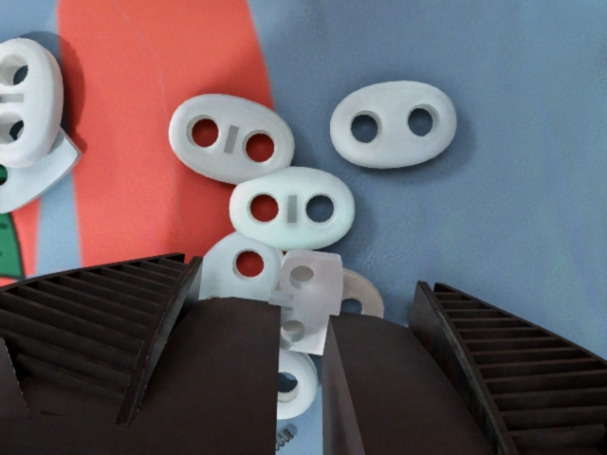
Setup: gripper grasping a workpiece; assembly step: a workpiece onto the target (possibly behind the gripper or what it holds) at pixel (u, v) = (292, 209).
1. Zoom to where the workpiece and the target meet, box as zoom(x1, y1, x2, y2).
zoom(90, 85, 460, 455)
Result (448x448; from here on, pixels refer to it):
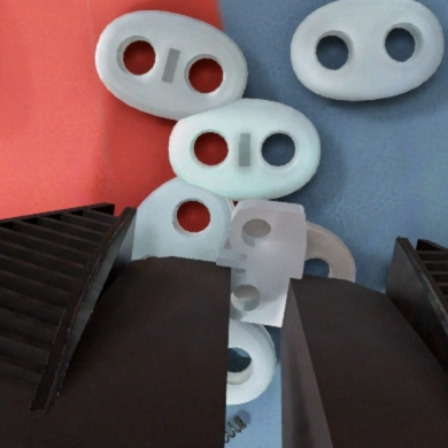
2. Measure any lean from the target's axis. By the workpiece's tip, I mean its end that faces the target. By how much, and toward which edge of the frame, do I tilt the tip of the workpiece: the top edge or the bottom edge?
15° toward the bottom edge
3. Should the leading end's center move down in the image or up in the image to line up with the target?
Up
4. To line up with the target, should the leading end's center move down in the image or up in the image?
Up
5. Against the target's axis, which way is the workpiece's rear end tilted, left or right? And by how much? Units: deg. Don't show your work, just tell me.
Left, 2°
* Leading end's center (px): (259, 257)
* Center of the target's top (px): (244, 150)
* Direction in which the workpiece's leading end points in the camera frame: [0.01, -0.34, 0.94]
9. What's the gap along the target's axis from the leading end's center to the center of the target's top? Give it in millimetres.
Unclear from nearly end-on: roughly 0 to 7 mm. A look from the side would help.
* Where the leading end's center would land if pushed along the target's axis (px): (258, 251)
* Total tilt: 15°
